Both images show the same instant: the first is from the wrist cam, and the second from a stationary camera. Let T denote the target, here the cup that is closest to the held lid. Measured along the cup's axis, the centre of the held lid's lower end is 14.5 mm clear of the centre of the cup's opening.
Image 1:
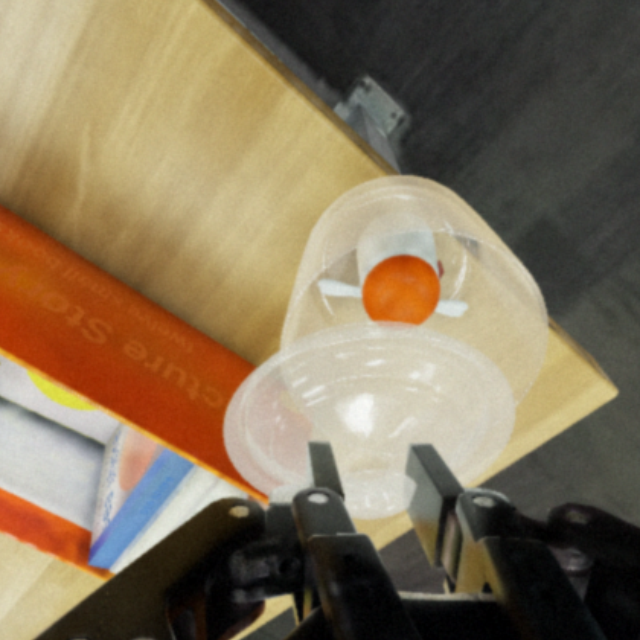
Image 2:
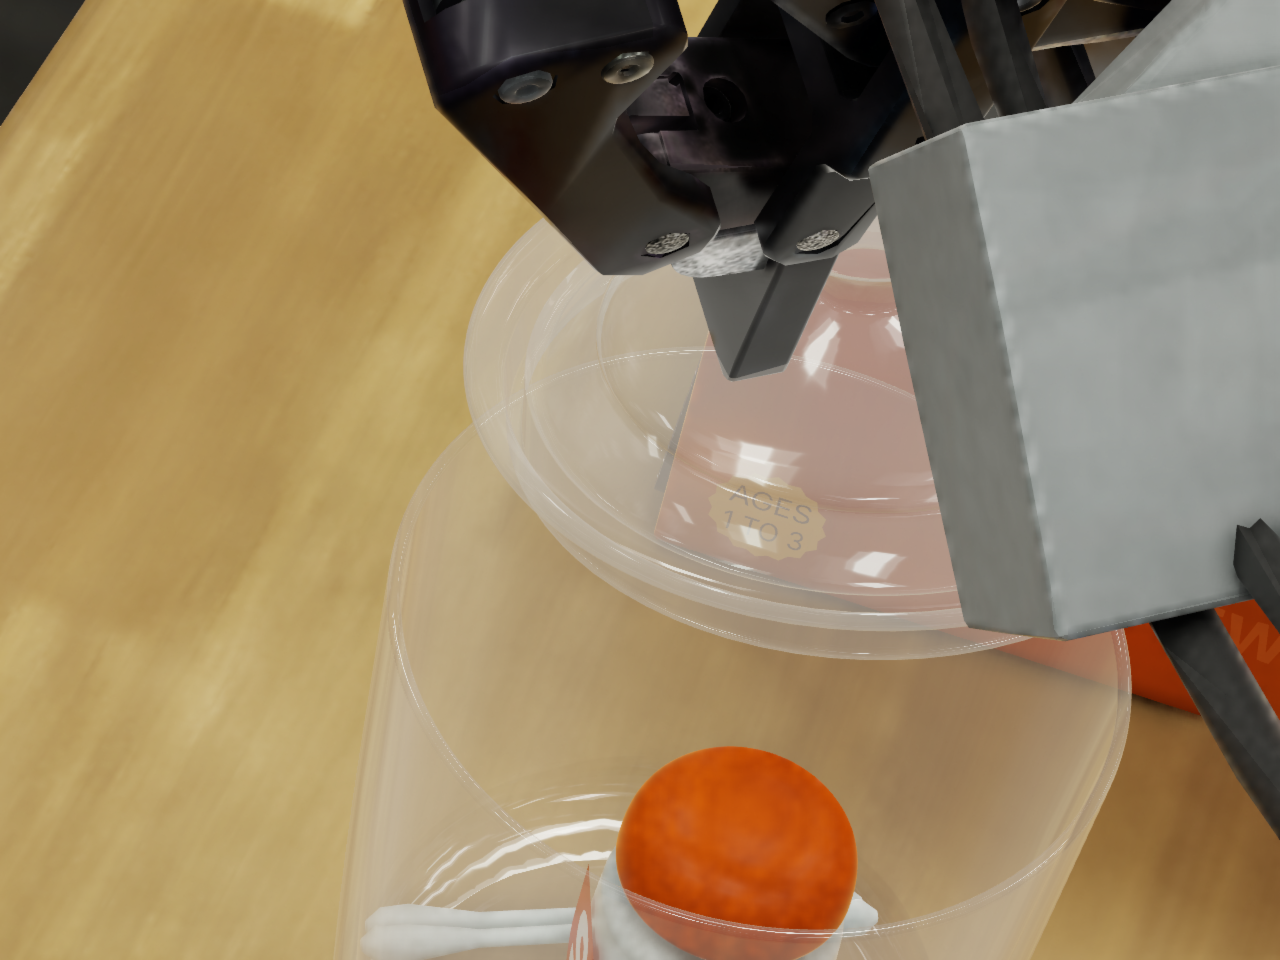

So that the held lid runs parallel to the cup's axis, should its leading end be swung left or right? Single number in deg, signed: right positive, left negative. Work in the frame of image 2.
-11
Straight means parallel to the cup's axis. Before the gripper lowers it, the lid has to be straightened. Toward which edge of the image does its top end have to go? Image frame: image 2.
Right
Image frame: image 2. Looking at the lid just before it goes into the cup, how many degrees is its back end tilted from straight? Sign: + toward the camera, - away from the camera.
-8°
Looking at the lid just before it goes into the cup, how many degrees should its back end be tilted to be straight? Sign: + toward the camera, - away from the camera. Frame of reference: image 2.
+8°
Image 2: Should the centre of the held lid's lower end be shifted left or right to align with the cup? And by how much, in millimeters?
left, 3.9 mm
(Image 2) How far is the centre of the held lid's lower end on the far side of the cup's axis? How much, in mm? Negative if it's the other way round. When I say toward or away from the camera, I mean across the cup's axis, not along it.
21.2
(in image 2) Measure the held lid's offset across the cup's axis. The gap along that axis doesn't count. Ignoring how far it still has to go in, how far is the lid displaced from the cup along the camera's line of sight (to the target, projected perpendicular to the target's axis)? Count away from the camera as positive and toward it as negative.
+21.2 mm
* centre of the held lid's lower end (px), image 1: (361, 416)
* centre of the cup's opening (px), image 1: (408, 358)
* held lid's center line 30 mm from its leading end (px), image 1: (371, 489)
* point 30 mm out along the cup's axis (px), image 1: (418, 407)
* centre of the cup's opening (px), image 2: (763, 627)
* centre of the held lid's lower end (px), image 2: (858, 431)
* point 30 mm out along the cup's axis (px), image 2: (814, 461)
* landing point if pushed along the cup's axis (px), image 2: (834, 509)
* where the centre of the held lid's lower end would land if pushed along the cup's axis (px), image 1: (360, 393)
